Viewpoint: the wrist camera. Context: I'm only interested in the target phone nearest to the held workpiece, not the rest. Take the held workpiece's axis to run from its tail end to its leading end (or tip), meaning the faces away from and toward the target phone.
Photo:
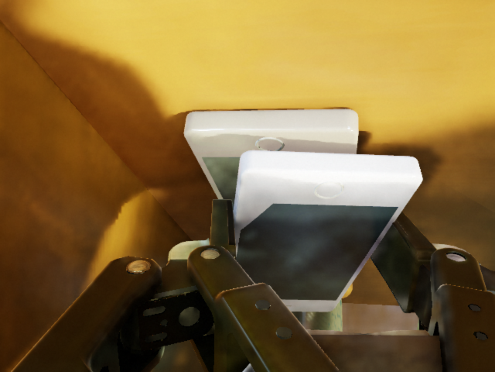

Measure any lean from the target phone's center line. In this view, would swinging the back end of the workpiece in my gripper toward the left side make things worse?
No

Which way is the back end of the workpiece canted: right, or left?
It's canted right.

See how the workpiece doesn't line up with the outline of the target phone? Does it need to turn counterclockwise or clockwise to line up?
counterclockwise

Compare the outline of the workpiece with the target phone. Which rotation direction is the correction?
Counterclockwise

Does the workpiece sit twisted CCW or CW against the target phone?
It sits twisted 14° CW.

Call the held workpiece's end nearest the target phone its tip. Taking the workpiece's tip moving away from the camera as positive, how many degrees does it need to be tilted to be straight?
-11°

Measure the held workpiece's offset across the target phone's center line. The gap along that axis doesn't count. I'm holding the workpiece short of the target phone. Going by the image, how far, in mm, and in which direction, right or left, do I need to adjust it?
6 mm, left

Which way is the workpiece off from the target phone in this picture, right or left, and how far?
Right, 6 mm
